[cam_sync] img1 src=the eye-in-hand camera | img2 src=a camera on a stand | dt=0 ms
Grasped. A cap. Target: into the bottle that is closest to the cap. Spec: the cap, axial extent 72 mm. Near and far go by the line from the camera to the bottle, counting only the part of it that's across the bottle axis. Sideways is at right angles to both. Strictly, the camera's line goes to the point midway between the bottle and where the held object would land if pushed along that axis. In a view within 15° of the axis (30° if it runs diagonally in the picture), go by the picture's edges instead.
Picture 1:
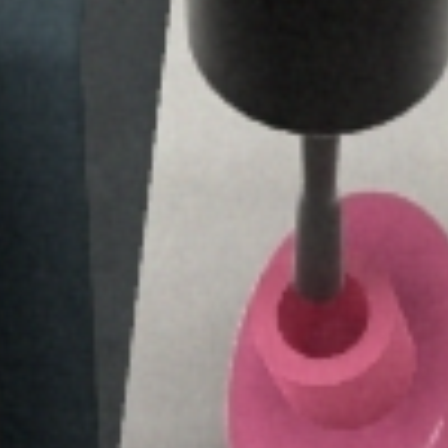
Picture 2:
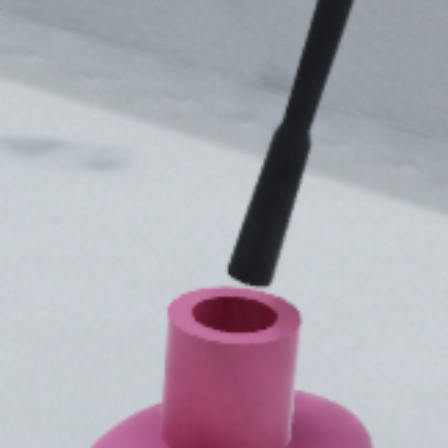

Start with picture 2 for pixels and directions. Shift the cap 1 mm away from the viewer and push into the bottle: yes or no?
No. That move goes the wrong way. Swing the cap's rear end 12 degrees to the left, pivoting on its lower end. Shift the cap 1 mm toward the viewer. Then push it straight in.
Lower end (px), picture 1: (318, 279)
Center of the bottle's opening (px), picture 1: (322, 313)
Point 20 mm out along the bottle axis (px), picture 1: (272, 208)
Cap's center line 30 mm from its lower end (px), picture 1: (321, 54)
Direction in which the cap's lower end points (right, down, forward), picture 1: [0.01, 0.63, 0.77]
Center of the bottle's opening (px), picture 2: (234, 314)
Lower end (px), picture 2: (249, 275)
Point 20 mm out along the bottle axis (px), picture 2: (254, 72)
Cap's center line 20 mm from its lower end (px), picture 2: (323, 38)
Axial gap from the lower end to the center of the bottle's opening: 3 mm
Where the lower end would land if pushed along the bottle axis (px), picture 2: (246, 309)
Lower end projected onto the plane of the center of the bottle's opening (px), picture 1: (325, 293)
